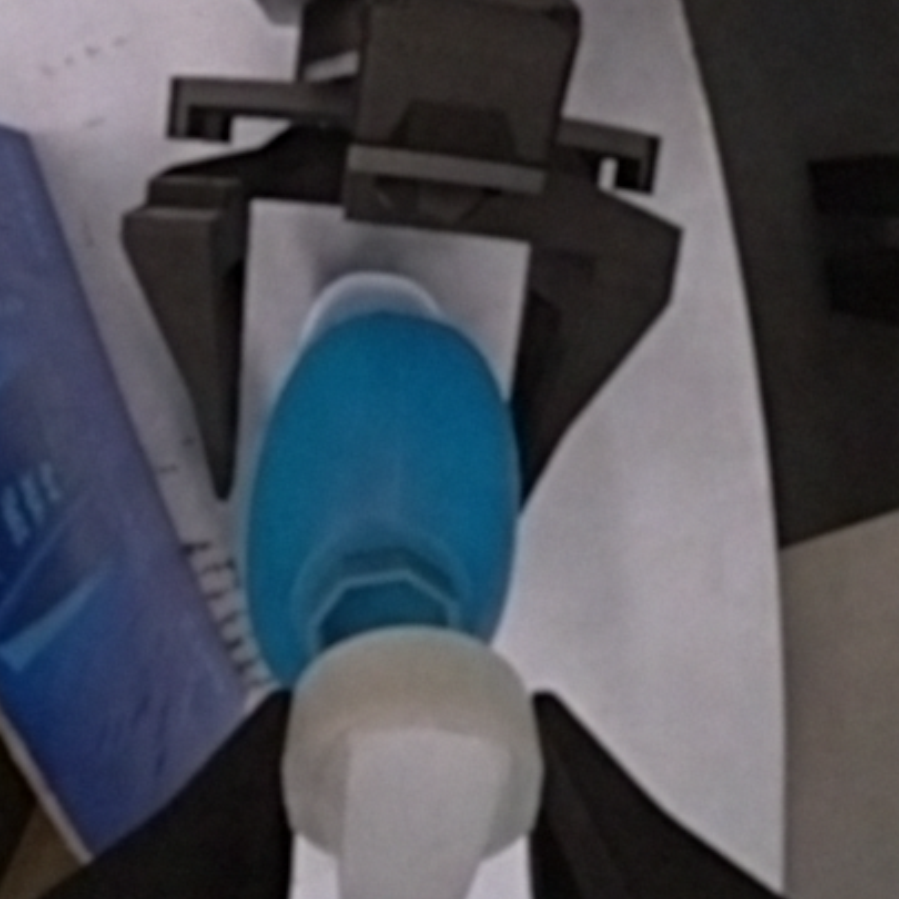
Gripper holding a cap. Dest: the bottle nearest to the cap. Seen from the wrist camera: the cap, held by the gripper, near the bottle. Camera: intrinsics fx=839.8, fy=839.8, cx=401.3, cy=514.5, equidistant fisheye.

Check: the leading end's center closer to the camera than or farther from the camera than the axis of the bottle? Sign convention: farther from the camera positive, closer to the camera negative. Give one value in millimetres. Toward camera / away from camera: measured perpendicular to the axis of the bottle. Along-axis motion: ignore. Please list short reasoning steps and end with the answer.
Leading end at (411, 719), bottle at (386, 643)
Gap along the axis ≈ 26.6 mm
Pushed straight on, it lands at (399, 628)
Its miss has a component of 13.8 px closer to the camera
Scale that way ≈ 5.5 px/mm
Offset = 13.8 / 5.5 = 2.5 mm
Final answer: -2.5

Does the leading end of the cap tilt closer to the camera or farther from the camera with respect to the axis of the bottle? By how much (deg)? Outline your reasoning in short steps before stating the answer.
If it were straight, the cap would be seen about 33° from end-on
It's seen about 45° from end-on
Its rear end leans 45 - 33 = 12° farther from the camera, so its leading end points closer to the camera
Final answer: closer, 12°

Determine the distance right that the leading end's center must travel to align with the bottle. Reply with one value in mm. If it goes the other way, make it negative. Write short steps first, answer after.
Leading end at (411, 719), bottle at (386, 643)
Gap along the axis ≈ 26.6 mm
Pushed straight on, it lands at (399, 628)
Its miss has a component of 14.7 px right
Scale that way ≈ 6.23 px/mm
Offset = 14.7 / 6.23 = 2.4 mm
Final answer: -2.4

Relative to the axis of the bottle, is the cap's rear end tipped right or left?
left
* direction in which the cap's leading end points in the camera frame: [0.01, -0.52, 0.86]
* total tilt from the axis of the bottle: 13°
